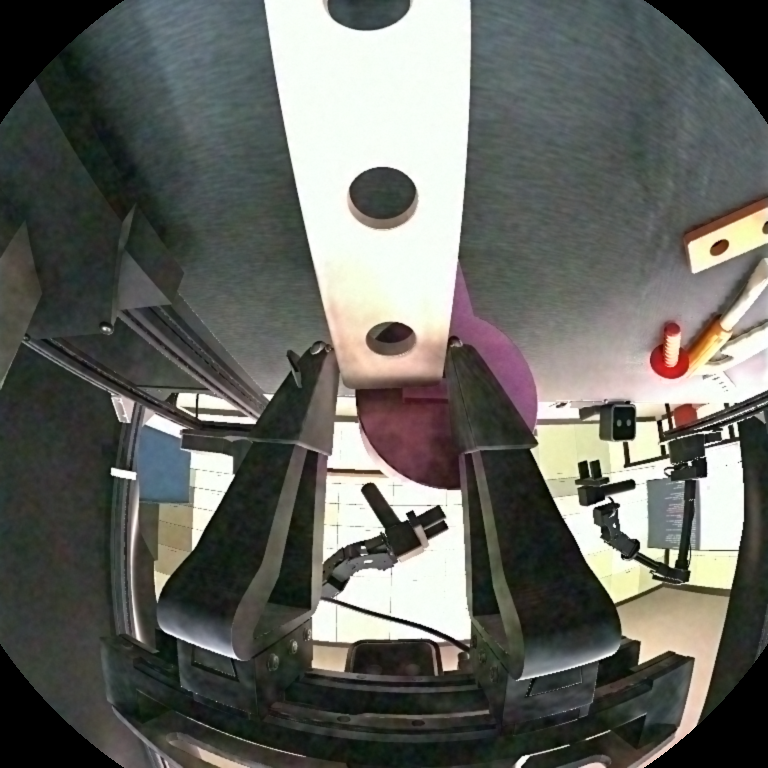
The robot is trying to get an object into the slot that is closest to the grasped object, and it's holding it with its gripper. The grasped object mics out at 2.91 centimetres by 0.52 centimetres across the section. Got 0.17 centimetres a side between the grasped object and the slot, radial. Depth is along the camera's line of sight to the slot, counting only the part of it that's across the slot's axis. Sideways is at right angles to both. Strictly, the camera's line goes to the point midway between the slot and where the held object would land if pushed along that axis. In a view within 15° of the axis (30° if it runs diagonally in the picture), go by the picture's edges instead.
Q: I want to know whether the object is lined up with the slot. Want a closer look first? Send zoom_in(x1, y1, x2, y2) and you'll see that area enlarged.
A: zoom_in(140, 30, 600, 490)
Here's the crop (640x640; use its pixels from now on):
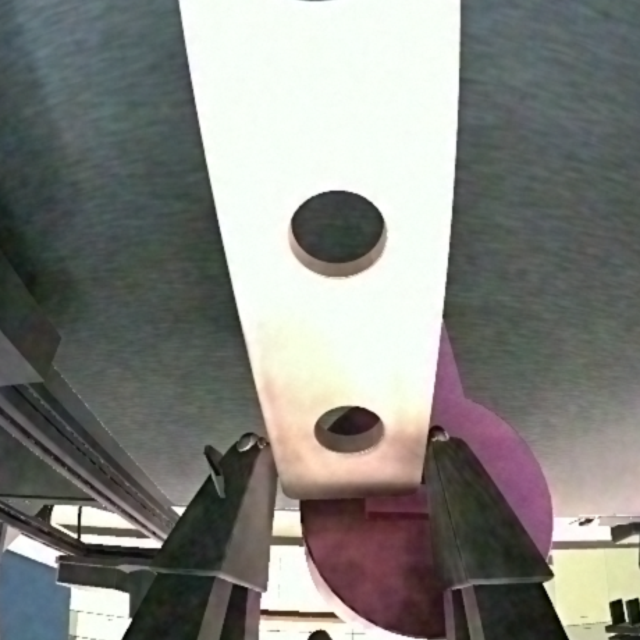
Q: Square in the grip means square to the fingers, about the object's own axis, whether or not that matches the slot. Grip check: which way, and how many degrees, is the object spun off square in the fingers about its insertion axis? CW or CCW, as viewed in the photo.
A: CCW 2°
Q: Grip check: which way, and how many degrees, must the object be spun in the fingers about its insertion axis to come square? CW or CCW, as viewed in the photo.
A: CW 2°
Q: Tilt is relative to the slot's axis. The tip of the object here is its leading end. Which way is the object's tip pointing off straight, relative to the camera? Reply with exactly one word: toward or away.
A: toward
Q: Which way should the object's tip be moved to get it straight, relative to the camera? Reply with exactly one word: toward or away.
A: away
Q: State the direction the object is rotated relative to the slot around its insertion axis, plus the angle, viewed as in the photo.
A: counterclockwise, 2°
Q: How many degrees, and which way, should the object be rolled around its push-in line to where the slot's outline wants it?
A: 2° clockwise.
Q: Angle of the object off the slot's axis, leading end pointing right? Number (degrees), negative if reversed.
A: +12
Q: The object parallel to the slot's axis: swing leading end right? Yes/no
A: no
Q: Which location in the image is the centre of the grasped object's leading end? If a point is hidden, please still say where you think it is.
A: [351, 489]
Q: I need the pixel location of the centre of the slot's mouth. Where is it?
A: [435, 502]
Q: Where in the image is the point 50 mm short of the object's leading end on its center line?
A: [339, 277]
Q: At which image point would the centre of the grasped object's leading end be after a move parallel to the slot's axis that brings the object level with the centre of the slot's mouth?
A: [351, 493]
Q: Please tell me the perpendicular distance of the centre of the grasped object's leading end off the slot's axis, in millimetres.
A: 20 mm
